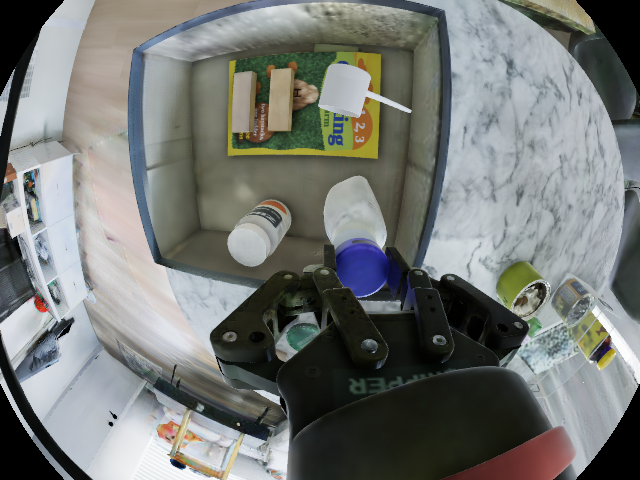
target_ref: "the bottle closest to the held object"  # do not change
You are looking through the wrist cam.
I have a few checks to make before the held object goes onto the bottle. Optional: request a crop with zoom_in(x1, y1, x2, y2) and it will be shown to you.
zoom_in(310, 200, 410, 300)
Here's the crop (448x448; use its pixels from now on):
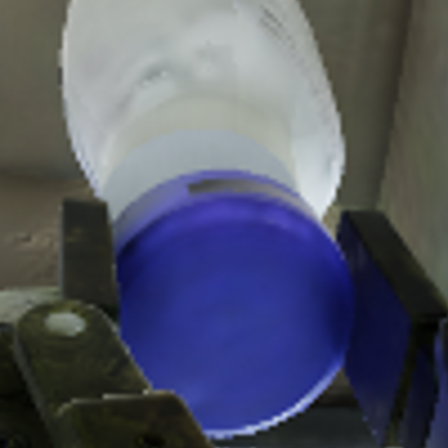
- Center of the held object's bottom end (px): (213, 282)
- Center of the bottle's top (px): (200, 223)
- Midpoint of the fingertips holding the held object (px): (217, 257)
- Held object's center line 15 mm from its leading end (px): (227, 323)
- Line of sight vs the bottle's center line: 28°
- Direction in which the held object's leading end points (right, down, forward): [0.01, -0.32, 0.95]
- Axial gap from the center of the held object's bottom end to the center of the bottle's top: 16.3 mm
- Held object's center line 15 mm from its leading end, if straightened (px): (213, 333)
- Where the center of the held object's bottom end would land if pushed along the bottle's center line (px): (213, 234)
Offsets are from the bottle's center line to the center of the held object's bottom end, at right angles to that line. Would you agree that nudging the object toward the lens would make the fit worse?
No
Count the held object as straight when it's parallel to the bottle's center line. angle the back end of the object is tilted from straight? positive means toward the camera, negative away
+6°
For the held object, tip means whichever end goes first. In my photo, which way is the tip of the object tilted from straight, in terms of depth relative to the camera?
Away from the camera
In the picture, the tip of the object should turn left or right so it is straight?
right
